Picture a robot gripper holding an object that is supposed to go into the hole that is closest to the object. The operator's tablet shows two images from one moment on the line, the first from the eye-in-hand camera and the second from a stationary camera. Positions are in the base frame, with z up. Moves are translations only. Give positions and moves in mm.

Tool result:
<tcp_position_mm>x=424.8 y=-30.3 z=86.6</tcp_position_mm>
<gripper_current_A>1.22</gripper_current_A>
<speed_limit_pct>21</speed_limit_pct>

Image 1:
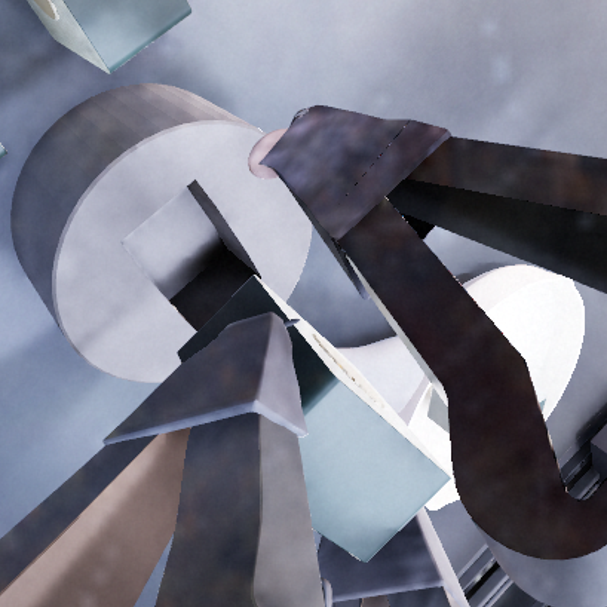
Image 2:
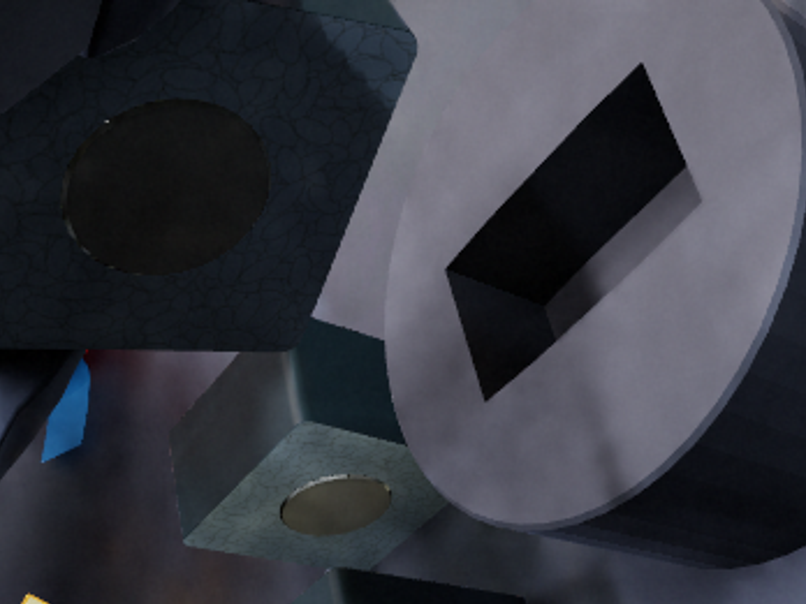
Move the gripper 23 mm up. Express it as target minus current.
x=0.0 y=0.0 z=23.0
